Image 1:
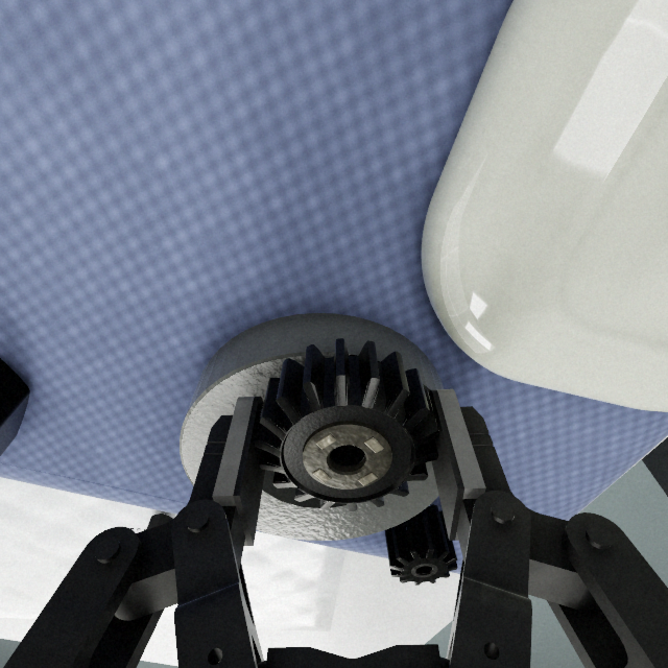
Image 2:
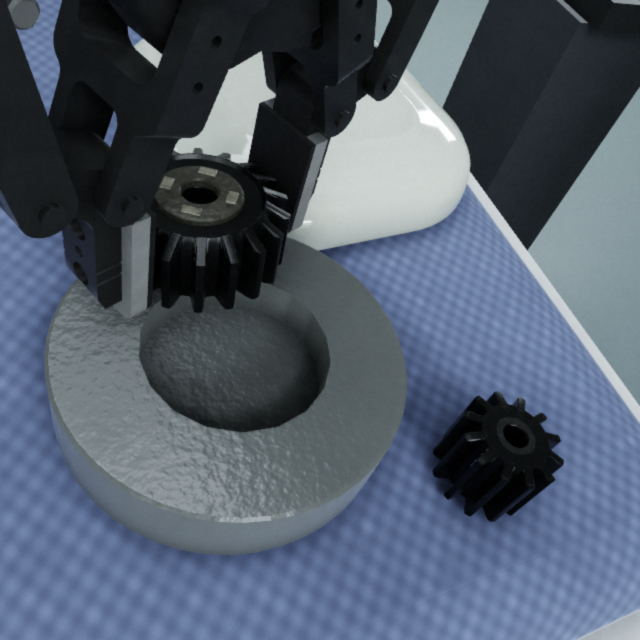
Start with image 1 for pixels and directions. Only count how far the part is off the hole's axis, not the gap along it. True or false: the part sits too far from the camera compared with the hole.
False
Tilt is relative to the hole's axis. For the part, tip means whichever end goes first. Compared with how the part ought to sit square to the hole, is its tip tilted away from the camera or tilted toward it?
Away from the camera
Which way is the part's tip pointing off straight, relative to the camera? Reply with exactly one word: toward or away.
away
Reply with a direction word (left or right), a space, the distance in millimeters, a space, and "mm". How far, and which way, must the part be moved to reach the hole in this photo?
left 9.0 mm
